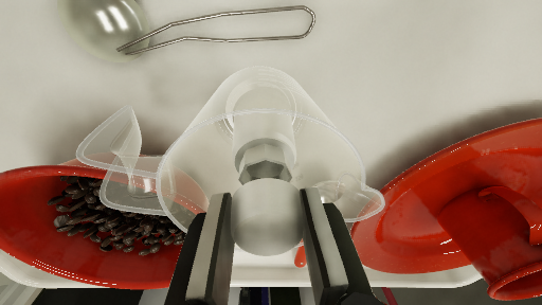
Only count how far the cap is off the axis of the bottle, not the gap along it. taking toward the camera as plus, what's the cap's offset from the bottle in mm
-3 mm
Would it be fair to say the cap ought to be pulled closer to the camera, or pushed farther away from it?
pulled
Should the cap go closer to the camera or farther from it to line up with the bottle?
Closer
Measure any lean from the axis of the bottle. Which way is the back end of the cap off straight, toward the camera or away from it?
Toward the camera, by 4°.
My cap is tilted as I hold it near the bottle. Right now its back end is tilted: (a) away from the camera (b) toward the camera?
b
